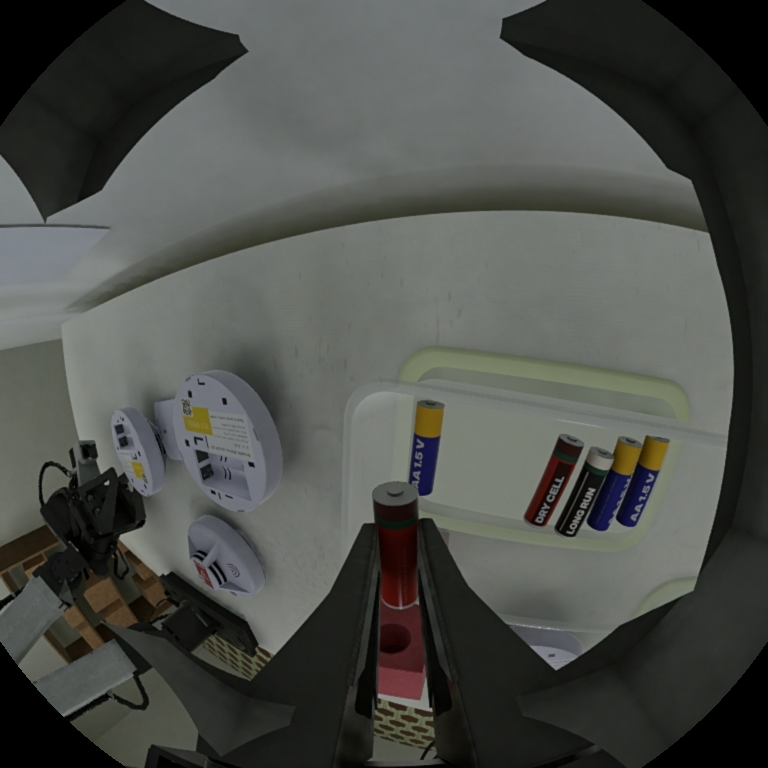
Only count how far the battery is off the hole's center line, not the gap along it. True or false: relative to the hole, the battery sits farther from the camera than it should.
True

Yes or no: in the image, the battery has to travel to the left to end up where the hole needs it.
Yes

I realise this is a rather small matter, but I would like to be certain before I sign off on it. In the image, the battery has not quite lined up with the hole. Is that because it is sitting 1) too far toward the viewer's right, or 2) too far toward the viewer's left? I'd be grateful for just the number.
1

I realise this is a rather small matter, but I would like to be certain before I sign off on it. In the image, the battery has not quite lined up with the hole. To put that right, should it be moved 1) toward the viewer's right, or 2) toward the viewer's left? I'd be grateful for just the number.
2
